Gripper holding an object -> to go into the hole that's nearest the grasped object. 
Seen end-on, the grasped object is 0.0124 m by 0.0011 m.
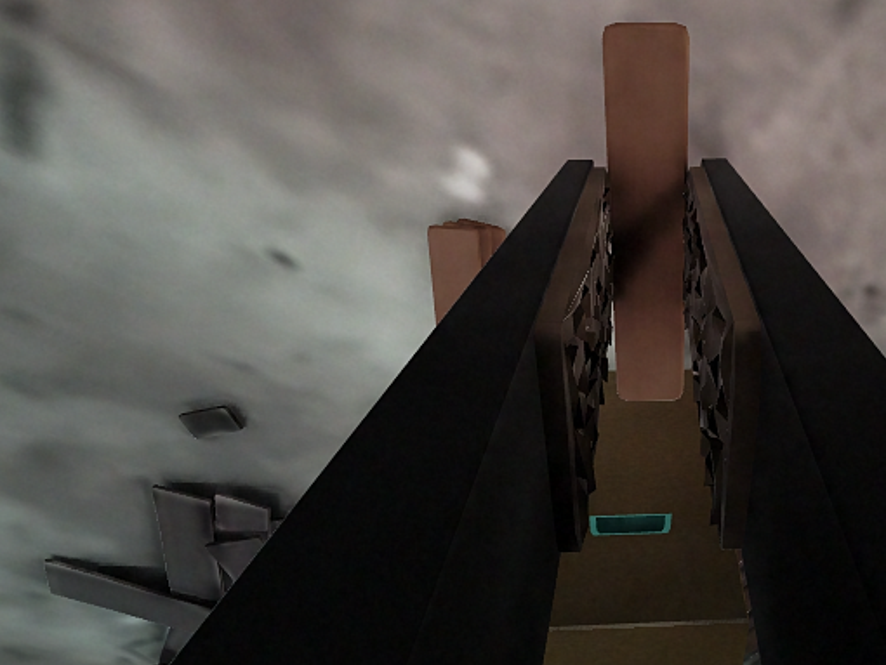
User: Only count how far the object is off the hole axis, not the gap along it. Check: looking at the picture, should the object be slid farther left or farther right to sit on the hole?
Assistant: Farther left

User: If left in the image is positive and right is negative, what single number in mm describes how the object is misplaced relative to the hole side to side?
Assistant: -3.9 mm

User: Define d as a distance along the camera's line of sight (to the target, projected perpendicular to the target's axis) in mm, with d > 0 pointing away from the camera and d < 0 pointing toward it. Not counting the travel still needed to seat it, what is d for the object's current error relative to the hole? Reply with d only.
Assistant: 1.4

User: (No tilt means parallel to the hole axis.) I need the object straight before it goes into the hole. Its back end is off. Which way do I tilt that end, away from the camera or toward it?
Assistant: Toward the camera.
